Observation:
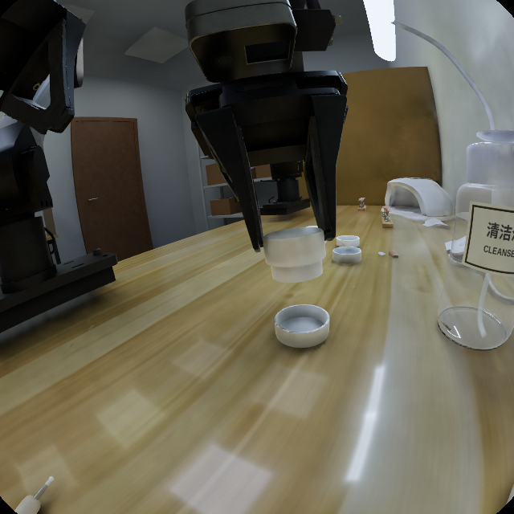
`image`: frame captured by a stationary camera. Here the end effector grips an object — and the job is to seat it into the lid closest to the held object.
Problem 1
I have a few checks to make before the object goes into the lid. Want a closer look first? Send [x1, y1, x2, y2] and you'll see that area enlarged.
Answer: [230, 210, 380, 360]
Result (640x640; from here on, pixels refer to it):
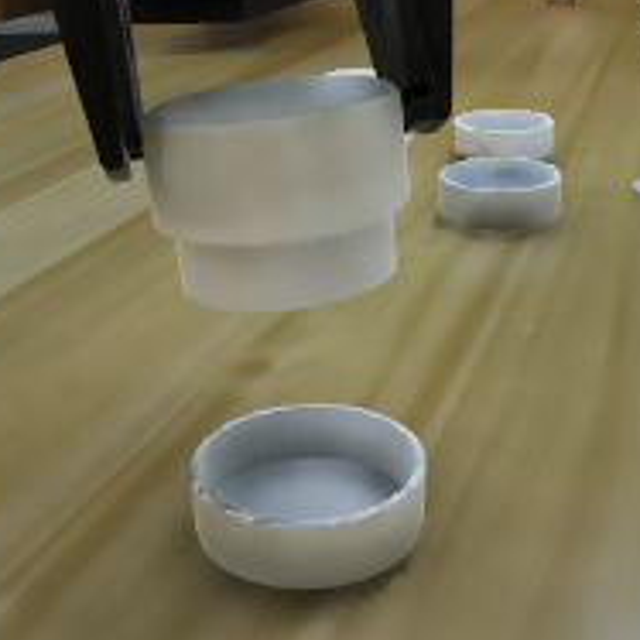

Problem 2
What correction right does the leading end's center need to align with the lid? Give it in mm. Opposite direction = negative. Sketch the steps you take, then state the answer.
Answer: Leading end at (289, 273), lid at (308, 458)
Gap along the axis ≈ 27.6 mm
Pushed straight in, it lands at (296, 451)
Its miss has a component of 11.8 px left
Scale that way ≈ 6.96 px/mm
Offset = 11.8 / 6.96 = 1.7 mm
So: 1.7

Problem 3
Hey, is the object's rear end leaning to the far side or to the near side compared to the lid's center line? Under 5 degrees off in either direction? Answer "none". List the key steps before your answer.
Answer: Leading end at (289, 273)
20 mm back along its center line: (271, 126)
If it were straight, that would be at (280, 127)
The difference has a component of 2.0 px to the far side
At about 1.74 px/mm, that's 2.0 / 1.74 = 1.1 mm
Its rear end leans asin(1.1 / 20) = 3° that way, so its leading end points to the near side
So: none

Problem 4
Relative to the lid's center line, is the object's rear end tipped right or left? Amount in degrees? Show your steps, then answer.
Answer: Leading end at (289, 273)
20 mm back along its center line: (271, 126)
If it were straight, that would be at (280, 127)
The difference has a component of 8.9 px left
At about 7.74 px/mm, that's 8.9 / 7.74 = 1.1 mm
Its rear end leans asin(1.1 / 20) = 3° that way, so its leading end points right
So: 3 degrees left
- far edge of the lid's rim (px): (306, 407)
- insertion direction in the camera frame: [0.10, 0.95, 0.28]
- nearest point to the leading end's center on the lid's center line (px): (302, 278)
